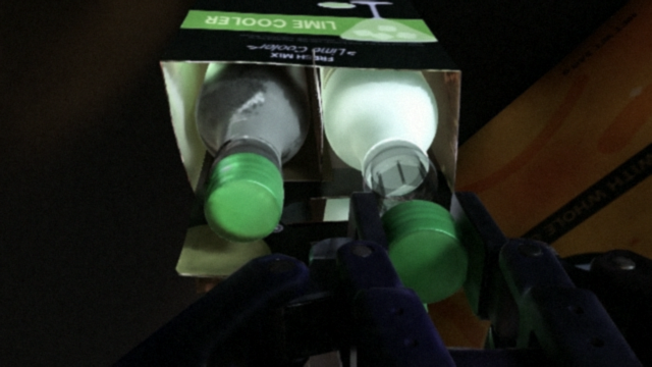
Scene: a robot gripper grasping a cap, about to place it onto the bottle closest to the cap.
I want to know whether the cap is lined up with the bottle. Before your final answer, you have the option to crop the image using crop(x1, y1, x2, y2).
crop(320, 150, 480, 310)
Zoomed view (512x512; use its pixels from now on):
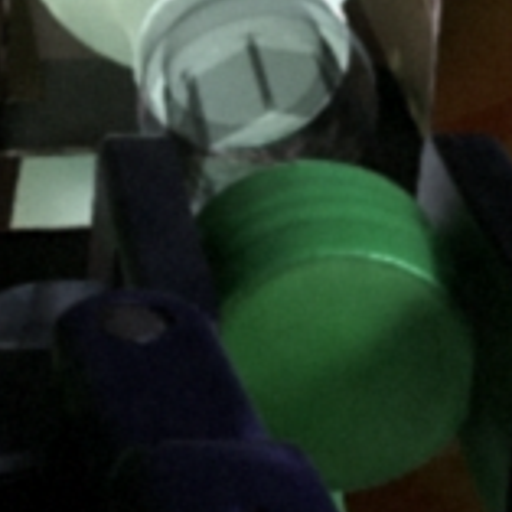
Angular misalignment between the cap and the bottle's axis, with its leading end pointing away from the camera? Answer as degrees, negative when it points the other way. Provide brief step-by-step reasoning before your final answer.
If it were straight, the cap would be seen about 38° from end-on
It's seen about 30° from end-on
Its tail end leans 38 - 30 = 8° closer to the camera, so its leading end points farther from the camera
So: 8
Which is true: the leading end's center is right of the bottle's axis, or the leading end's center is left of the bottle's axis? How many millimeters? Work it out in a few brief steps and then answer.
Leading end at [305, 277], bottle at [282, 188]
Gap along the axis ≈ 15.0 mm
Pushed straight on, it lands at [278, 188]
Its miss has a component of 4.2 px left
Scale that way ≈ 10.04 px/mm
Offset = 4.2 / 10.04 = 0.4 mm
So: Left, 0.4 mm
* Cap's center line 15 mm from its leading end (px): [330, 362]
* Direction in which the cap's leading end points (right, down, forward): [0.00, -0.40, 0.92]
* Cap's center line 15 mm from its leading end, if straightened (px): [336, 381]
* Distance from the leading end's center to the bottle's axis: 0.5 mm
